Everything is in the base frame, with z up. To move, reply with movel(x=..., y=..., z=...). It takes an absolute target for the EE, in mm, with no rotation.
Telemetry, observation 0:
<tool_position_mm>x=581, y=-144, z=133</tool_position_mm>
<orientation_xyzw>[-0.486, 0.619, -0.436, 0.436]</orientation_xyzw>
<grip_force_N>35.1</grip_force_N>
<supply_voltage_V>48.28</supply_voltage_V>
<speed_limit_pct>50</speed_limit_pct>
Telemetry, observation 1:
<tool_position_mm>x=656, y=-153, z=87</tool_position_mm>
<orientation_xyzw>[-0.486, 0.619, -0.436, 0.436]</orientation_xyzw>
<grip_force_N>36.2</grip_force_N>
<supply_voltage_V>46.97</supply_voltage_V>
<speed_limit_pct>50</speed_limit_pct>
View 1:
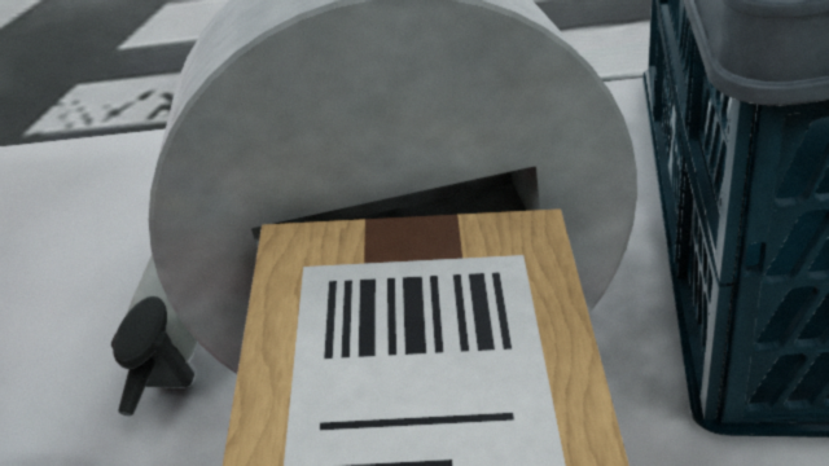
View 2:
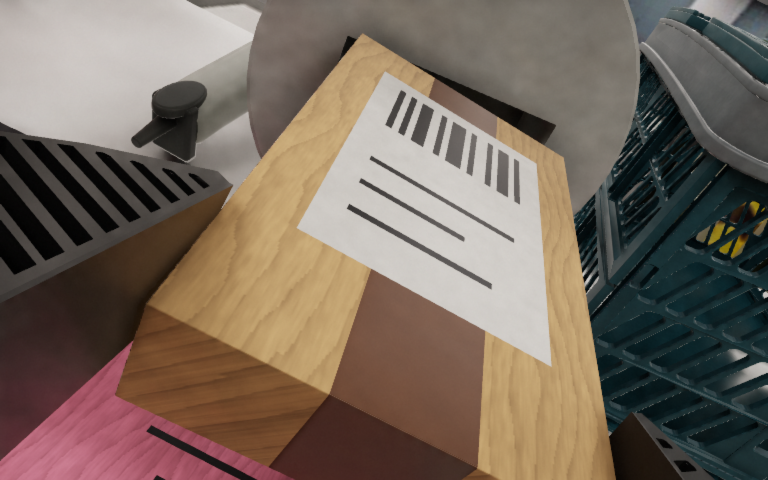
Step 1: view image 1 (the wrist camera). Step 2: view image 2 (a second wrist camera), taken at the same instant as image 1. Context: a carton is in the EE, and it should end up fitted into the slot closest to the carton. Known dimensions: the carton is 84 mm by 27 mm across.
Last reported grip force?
36.2 N

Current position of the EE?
x=656, y=-153, z=87
